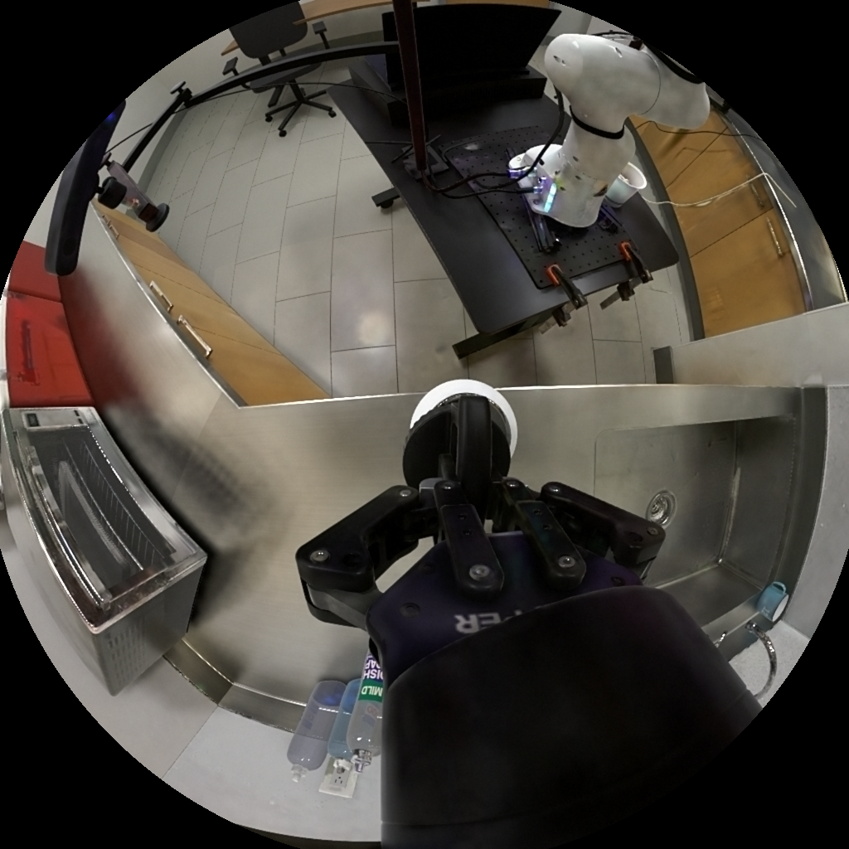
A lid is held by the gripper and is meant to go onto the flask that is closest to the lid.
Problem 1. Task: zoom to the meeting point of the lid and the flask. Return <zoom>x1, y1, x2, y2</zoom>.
<zoom>320, 330, 550, 560</zoom>
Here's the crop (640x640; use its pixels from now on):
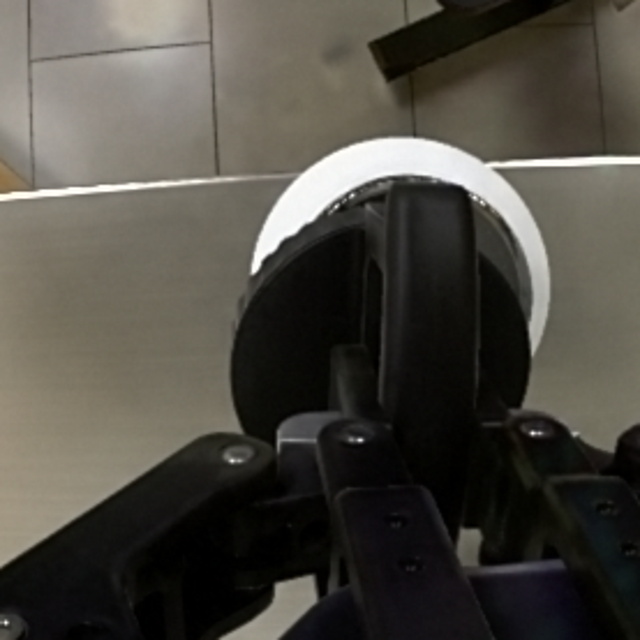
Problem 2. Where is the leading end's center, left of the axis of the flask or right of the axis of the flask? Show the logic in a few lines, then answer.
Leading end at (371, 345), flask at (412, 300)
Gap along the axis ≈ 8.2 mm
Pushed straight on, it lands at (370, 340)
Its miss has a component of 41.9 px left
Scale that way ≈ 3.93 px/mm
Offset = 41.9 / 3.93 = 10.7 mm
Final answer: left
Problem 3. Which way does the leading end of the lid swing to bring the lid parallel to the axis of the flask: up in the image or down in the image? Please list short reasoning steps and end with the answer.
Leading end at (371, 345)
50 mm back along its center line: (414, 424)
If it were straight, that would be at (382, 383)
The difference has a component of 41.5 px down in the image
At about 5.2 px/mm, that's 41.5 / 5.2 = 8.0 mm
Its rear end leans asin(8.0 / 50) = 9° that way, so its leading end points up in the image
Final answer: down
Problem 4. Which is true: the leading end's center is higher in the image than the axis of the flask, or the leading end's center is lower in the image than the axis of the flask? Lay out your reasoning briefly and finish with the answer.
Leading end at (371, 345), flask at (412, 300)
Gap along the axis ≈ 8.2 mm
Pushed straight on, it lands at (370, 340)
Its miss has a component of 40.6 px down in the image
Scale that way ≈ 3.92 px/mm
Offset = 40.6 / 3.92 = 10.4 mm
Final answer: lower
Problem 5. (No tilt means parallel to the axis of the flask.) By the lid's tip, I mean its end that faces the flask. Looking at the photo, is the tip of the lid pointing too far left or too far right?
It's pointing too far left.
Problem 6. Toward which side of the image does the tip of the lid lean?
Left
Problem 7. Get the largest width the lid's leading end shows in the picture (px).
279
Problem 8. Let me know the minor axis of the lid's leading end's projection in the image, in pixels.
262
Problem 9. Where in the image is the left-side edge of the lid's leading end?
(229, 350)
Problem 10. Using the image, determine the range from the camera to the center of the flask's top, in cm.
21.6 cm
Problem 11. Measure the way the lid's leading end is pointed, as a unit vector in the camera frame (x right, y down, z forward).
[-0.07, -0.21, 0.98]
